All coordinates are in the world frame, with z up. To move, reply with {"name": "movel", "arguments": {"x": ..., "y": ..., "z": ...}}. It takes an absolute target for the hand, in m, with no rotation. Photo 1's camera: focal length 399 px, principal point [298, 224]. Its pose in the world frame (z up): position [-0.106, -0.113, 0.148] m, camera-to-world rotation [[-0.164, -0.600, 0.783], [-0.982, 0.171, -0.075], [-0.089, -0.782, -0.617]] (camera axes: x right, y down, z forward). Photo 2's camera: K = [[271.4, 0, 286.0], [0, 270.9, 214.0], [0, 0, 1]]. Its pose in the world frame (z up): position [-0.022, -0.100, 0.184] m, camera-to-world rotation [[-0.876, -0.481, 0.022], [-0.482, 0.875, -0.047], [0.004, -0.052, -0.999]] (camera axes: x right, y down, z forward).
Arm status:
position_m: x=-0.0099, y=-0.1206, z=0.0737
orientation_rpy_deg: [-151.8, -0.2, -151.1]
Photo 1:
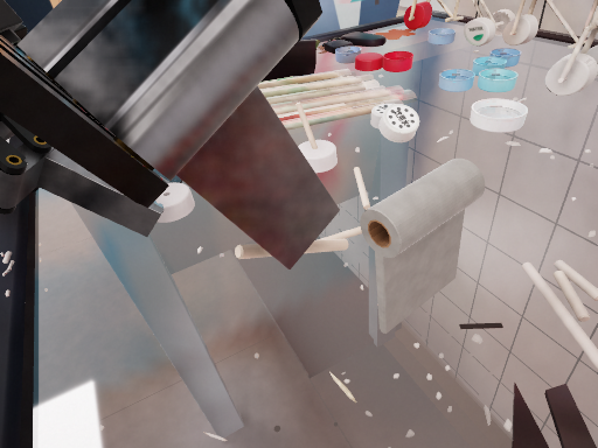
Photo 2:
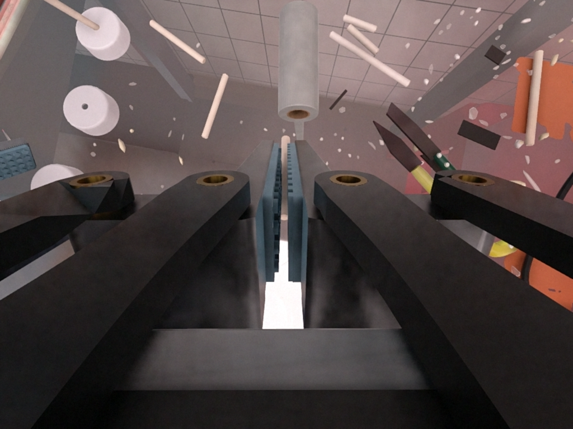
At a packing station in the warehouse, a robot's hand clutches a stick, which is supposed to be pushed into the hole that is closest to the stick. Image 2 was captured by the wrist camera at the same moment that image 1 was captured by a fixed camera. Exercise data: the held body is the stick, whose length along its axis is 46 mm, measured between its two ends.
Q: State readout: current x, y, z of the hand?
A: x=-0.0099, y=-0.1206, z=0.0737

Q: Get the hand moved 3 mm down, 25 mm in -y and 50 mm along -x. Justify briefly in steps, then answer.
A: Now at x=-0.0099, y=-0.1206, z=0.0737
Move by x=-0.0500, y=-0.0250, z=-0.0030
x: -0.0099 - 0.0500 = -0.0599
y: -0.1206 - 0.0250 = -0.1456
z: 0.0737 - 0.0030 = 0.0707
=> {"name": "movel", "arguments": {"x": -0.0599, "y": -0.1456, "z": 0.0707}}
